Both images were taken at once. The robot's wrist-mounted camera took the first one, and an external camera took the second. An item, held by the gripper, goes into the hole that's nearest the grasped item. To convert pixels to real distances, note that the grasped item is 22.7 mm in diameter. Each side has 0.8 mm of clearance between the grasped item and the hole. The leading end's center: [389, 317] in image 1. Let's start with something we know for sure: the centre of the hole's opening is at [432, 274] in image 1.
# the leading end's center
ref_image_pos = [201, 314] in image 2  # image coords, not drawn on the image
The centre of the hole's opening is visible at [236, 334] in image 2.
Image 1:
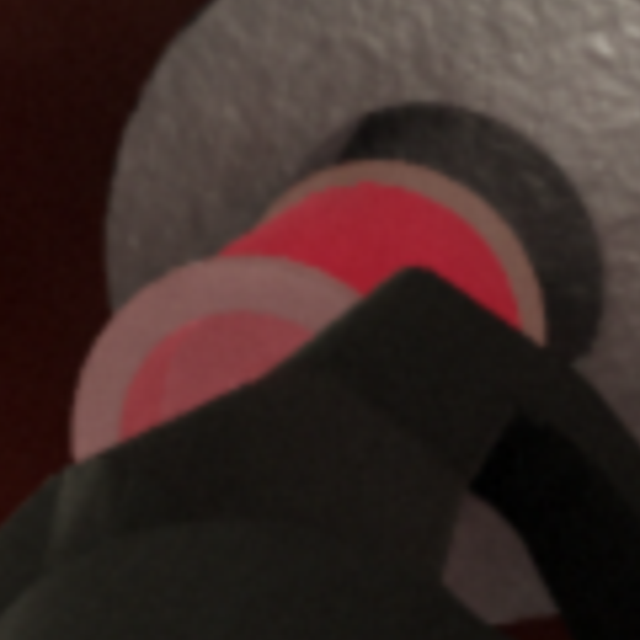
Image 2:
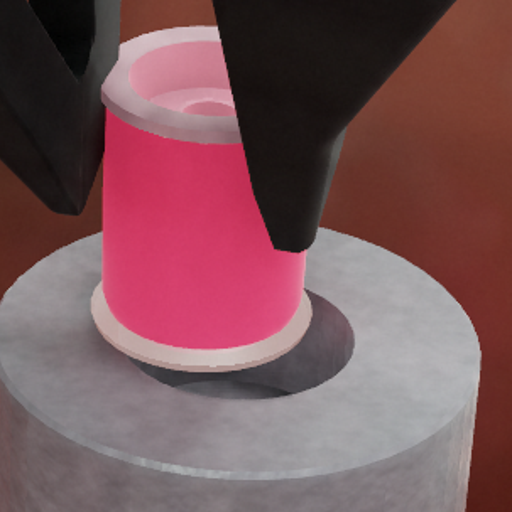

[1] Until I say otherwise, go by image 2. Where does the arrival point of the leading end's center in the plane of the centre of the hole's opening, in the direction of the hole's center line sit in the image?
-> [200, 327]
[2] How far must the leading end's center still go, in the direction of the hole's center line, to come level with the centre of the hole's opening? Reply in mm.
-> 2 mm
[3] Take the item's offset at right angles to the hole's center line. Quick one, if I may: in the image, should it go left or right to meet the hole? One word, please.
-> right
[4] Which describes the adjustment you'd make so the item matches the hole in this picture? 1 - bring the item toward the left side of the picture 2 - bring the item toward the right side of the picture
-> 2
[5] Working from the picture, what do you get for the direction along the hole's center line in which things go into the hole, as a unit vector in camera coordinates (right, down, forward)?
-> [-0.07, 0.88, 0.47]
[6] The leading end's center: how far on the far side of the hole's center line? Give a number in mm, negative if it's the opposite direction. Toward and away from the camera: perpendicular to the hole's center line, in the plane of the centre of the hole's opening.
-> 1
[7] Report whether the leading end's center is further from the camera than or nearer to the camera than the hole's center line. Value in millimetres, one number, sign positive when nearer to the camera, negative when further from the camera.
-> -1
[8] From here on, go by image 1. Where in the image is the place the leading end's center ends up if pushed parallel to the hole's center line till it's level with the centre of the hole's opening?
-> [396, 311]
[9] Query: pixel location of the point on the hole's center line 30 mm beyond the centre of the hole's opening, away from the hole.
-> [292, 411]
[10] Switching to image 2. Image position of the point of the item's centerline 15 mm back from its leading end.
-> [207, 187]
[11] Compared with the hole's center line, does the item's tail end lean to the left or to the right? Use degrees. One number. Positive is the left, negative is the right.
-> 0
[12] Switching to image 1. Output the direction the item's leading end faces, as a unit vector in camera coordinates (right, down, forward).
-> [0.27, -0.06, 0.96]
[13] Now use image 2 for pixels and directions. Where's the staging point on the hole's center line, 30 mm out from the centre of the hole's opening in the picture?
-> [252, 76]
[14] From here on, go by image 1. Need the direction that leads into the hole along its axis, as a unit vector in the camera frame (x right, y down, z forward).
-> [0.27, -0.06, 0.96]
